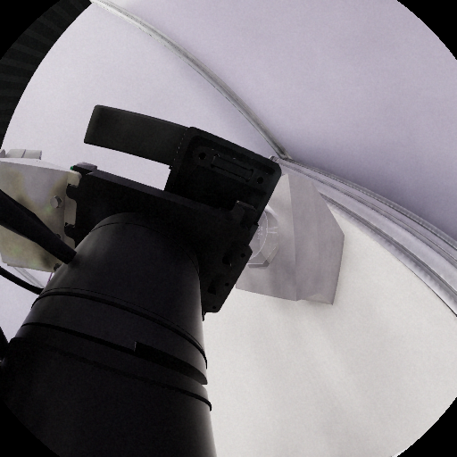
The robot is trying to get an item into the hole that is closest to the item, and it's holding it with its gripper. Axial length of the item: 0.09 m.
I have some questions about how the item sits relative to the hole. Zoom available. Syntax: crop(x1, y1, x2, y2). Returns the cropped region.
crop(210, 160, 350, 300)
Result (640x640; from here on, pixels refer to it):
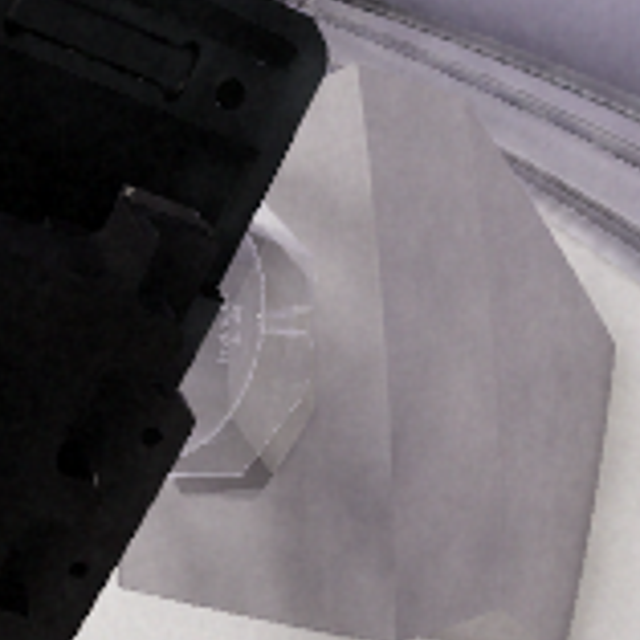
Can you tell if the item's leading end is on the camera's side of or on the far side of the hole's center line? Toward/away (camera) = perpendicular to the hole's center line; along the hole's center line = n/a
Camera's side
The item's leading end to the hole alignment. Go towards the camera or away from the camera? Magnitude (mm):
Away, 18.8 mm
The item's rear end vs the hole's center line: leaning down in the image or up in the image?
Up
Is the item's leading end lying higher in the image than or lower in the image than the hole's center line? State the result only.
Higher
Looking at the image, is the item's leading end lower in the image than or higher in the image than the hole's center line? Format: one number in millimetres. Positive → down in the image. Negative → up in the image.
-4.2
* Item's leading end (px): [214, 337]
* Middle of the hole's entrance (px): [211, 355]
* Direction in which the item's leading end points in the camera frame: [0.84, 0.19, 0.50]
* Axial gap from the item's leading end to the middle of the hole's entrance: 14.2 mm
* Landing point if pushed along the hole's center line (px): [261, 338]
